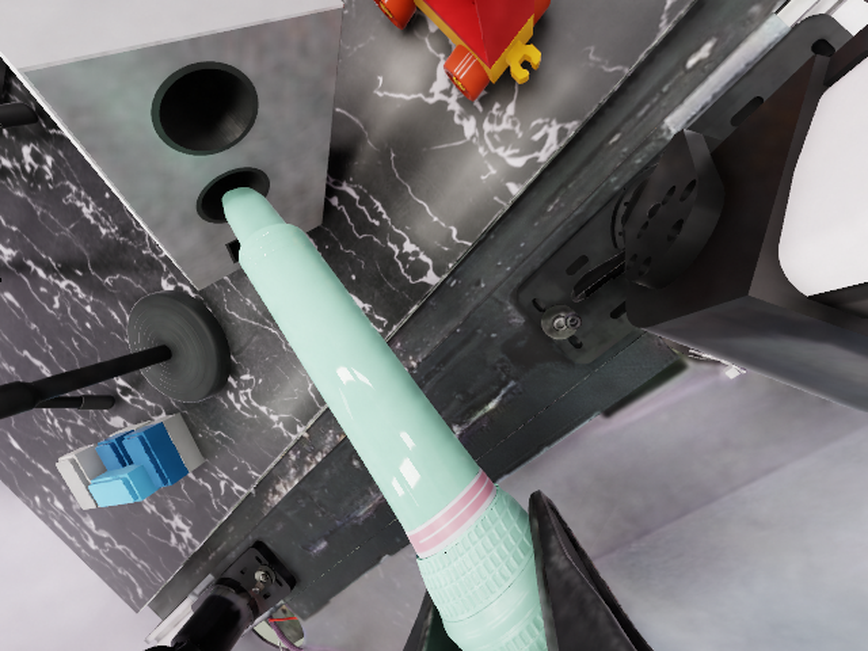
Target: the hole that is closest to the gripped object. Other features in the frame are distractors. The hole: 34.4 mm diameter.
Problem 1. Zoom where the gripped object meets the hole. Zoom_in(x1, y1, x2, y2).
zoom_in(110, 100, 360, 350)
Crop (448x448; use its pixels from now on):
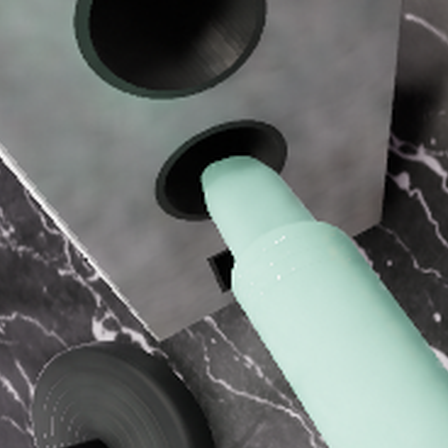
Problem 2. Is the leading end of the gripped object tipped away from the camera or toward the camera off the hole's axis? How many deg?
15.8° away
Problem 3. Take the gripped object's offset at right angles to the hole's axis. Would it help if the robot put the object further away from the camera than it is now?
Yes
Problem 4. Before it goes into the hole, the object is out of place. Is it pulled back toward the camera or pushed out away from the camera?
Pulled back
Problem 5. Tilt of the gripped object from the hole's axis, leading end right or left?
right
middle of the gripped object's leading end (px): (233, 177)
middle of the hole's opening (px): (225, 173)
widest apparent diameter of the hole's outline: 124 px
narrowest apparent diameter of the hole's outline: 75 px
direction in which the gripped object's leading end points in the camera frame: [-0.60, -0.76, 0.25]
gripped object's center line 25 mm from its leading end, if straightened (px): (292, 247)
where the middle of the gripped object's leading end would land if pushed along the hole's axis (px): (218, 159)
